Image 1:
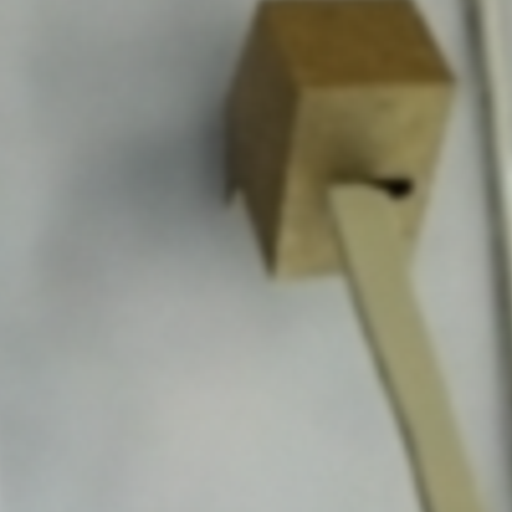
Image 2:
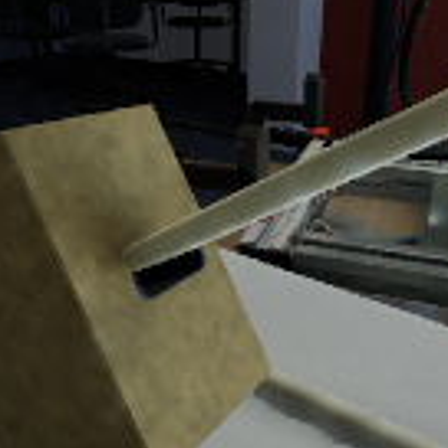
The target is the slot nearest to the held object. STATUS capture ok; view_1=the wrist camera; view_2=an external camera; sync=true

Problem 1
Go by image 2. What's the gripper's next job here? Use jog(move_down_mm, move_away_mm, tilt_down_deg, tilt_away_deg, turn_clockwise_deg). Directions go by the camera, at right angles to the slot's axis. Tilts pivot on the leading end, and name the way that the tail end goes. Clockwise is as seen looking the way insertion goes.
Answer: jog(2.7, 5.2, 2, 7, -5)
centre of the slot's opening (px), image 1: [374, 190]
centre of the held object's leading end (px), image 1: [353, 186]
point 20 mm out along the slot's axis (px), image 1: [405, 266]
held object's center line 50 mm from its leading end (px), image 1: [403, 393]
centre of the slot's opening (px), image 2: [171, 266]
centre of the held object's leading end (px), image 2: [149, 254]
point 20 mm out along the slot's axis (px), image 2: [281, 224]
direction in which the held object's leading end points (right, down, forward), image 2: [-0.65, 0.34, 0.68]
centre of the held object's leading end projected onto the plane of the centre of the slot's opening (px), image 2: [139, 258]
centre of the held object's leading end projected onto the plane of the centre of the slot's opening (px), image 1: [349, 179]
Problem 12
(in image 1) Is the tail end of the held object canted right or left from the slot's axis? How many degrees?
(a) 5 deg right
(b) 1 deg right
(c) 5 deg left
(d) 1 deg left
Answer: c
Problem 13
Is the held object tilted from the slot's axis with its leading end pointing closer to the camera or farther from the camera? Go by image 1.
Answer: farther
